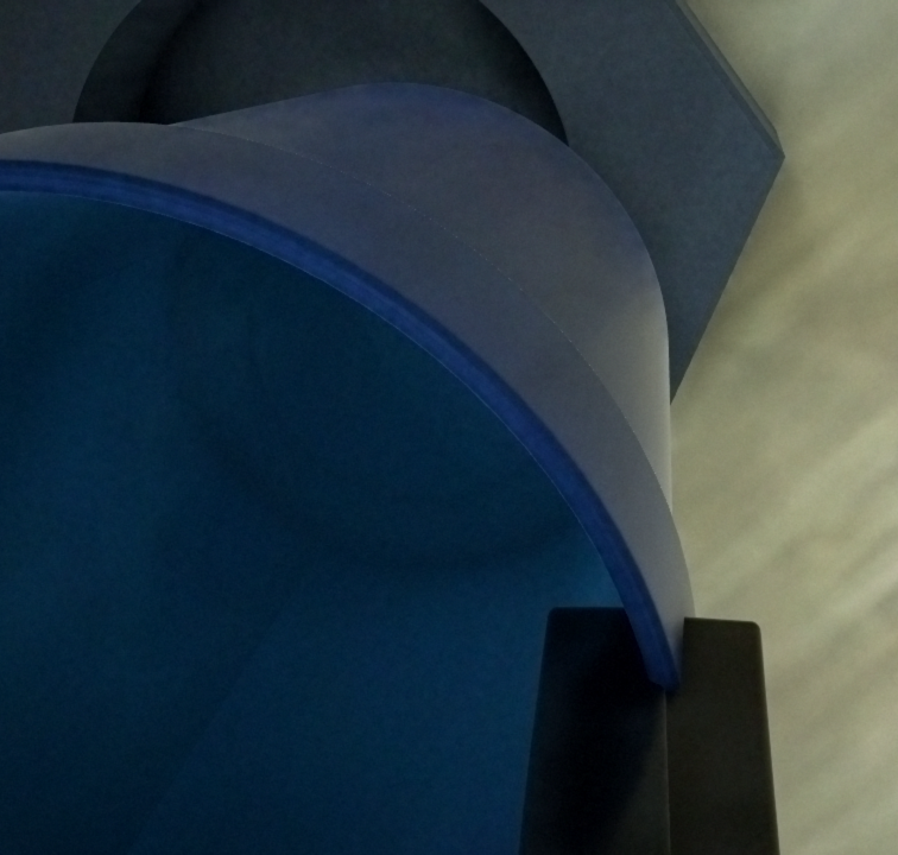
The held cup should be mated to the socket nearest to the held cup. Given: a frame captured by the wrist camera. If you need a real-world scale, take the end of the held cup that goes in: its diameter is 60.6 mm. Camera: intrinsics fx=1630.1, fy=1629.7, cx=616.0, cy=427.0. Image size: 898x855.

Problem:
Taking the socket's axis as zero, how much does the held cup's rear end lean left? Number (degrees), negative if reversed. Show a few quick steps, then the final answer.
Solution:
Leading end at (416, 337)
50 mm back along its center line: (263, 537)
If it were straight, that would be at (301, 471)
The difference has a component of 43.5 px left
At about 12.37 px/mm, that's 43.5 / 12.37 = 3.5 mm
Its rear end leans asin(3.5 / 50) = 4° that way, so its leading end points right
Answer: 4
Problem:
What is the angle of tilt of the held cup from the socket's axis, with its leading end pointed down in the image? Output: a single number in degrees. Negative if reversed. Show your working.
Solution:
Leading end at (416, 337)
50 mm back along its center line: (263, 537)
If it were straight, that would be at (301, 471)
The difference has a component of 69.1 px down in the image
At about 11.97 px/mm, that's 69.1 / 11.97 = 5.8 mm
Its rear end leans asin(5.8 / 50) = 7° that way, so its leading end points up in the image
Answer: -7
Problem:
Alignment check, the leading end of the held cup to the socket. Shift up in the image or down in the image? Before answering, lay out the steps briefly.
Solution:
Leading end at (416, 337), socket at (319, 207)
Gap along the axis ≈ 21.9 mm
Pushed straight in, it lands at (449, 299)
Its miss has a component of 91.0 px down in the image
Scale that way ≈ 8.22 px/mm
Offset = 91.0 / 8.22 = 11.1 mm
Answer: Up
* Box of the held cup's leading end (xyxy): [174, 80, 669, 566]
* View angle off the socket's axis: 16 degrees
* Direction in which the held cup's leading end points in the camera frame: [0.13, -0.37, 0.92]
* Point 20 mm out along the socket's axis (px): (275, 232)
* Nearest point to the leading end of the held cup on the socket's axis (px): (270, 234)
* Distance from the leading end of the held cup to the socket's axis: 19.0 mm
